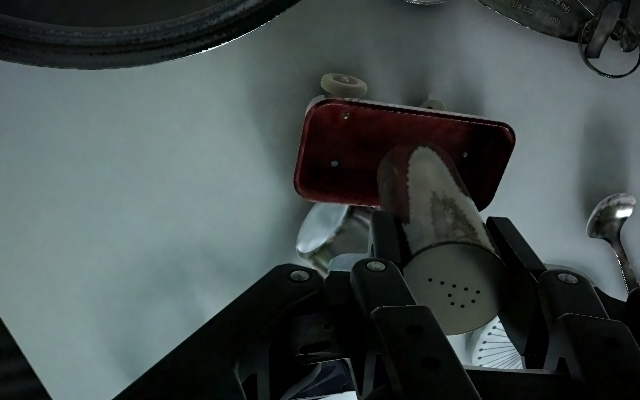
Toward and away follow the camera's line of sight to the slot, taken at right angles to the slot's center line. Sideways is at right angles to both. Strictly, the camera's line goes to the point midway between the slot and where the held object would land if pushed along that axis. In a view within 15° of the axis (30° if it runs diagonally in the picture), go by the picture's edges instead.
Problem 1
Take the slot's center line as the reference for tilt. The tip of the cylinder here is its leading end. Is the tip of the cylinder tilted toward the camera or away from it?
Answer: away
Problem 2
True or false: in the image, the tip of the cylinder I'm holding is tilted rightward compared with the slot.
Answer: True
